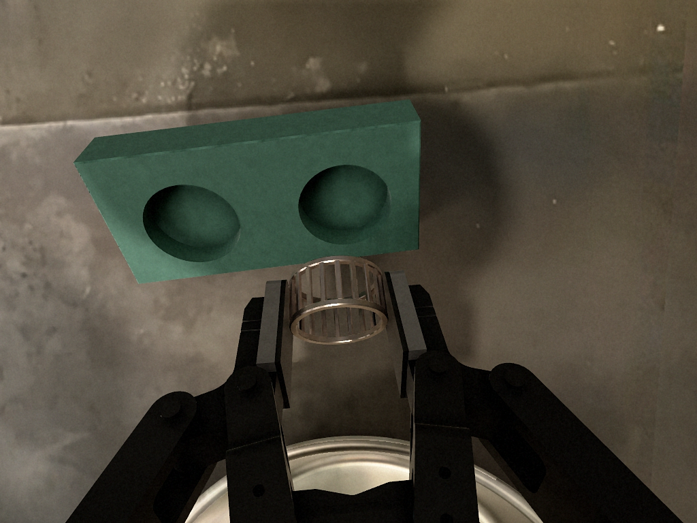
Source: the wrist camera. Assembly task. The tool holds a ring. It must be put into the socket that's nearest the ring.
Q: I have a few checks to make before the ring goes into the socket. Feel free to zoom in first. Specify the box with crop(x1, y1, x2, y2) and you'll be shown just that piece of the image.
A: crop(180, 100, 440, 360)
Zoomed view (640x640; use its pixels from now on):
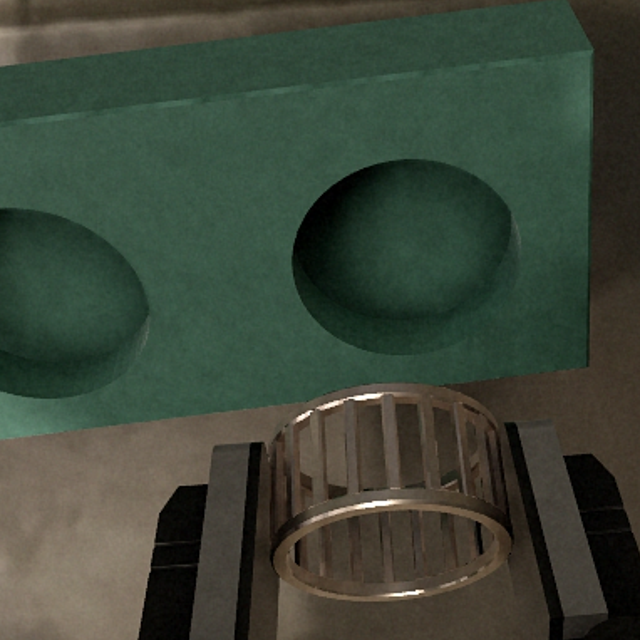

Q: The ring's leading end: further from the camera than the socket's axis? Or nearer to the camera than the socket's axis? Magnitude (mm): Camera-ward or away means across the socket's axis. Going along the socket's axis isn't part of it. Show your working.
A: Leading end at (384, 442), socket at (407, 263)
Gap along the axis ≈ 36.0 mm
Pushed straight in, it lands at (371, 302)
Its miss has a component of 34.0 px further from the camera
Scale that way ≈ 4.96 px/mm
Offset = 34.0 / 4.96 = 6.9 mm
Answer: 6.9 mm further

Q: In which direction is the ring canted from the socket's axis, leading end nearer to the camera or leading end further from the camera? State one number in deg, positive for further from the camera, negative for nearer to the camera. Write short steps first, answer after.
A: If it were straight, the ring would be seen about 42° from end-on
It's seen about 61° from end-on
Its back end leans 61 - 42 = 19° further from the camera, so its leading end points nearer to the camera
Answer: -19

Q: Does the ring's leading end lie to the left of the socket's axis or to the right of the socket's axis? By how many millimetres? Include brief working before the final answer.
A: Leading end at (384, 442), socket at (407, 263)
Gap along the axis ≈ 36.0 mm
Pushed straight in, it lands at (371, 302)
Its miss has a component of 40.5 px to the left
Scale that way ≈ 5.92 px/mm
Offset = 40.5 / 5.92 = 6.8 mm
Answer: 6.8 mm left

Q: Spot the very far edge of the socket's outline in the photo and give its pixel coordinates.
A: (416, 354)

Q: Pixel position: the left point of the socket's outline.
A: (293, 277)

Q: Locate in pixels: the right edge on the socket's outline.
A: (521, 250)

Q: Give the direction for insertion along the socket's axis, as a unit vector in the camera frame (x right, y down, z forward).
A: [-0.08, -0.63, 0.77]
